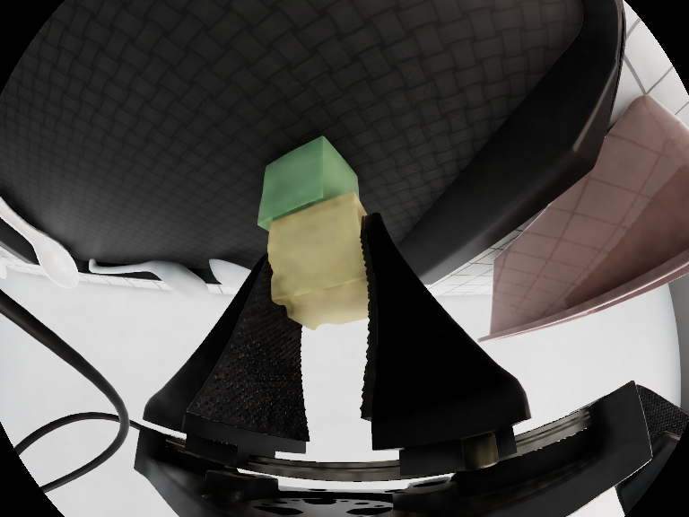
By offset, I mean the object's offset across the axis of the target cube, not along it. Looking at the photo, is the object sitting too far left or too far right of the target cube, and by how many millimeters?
Too far right, 7 mm
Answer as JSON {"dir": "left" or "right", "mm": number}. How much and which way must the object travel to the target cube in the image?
{"dir": "left", "mm": 7}
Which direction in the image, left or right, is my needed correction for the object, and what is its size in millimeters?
Left, 7 mm
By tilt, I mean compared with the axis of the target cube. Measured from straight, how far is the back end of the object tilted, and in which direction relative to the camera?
10°, toward the camera
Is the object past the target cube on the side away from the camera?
No
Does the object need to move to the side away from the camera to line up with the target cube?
Yes
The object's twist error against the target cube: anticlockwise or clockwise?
The twist error is clockwise.
